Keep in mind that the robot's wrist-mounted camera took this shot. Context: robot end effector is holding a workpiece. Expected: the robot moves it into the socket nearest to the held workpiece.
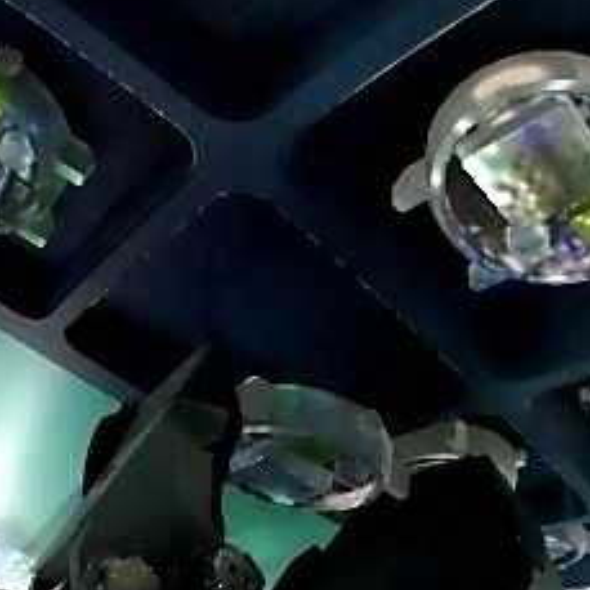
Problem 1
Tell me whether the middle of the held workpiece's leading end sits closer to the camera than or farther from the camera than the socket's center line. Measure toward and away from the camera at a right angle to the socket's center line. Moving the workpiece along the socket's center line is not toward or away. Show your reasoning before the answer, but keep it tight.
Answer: Leading end at (302,431), socket at (255,364)
Gap along the axis ≈ 7.2 mm
Pushed straight in, it lands at (308,401)
Its miss has a component of 25.0 px farther from the camera
Scale that way ≈ 2.69 px/mm
Offset = 25.0 / 2.69 = 9.3 mm
=> Farther
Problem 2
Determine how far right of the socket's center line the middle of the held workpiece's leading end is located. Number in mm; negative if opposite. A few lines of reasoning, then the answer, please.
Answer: Leading end at (302,431), socket at (255,364)
Gap along the axis ≈ 7.2 mm
Pushed straight in, it lands at (308,401)
Its miss has a component of 59.3 px right
Scale that way ≈ 4.98 px/mm
Offset = 59.3 / 4.98 = 11.9 mm
=> 11.9
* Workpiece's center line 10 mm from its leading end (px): (292,475)
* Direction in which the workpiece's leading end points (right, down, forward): [0.20, -0.82, 0.53]
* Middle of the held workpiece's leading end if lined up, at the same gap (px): (247,394)
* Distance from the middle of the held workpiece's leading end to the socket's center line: 15.1 mm
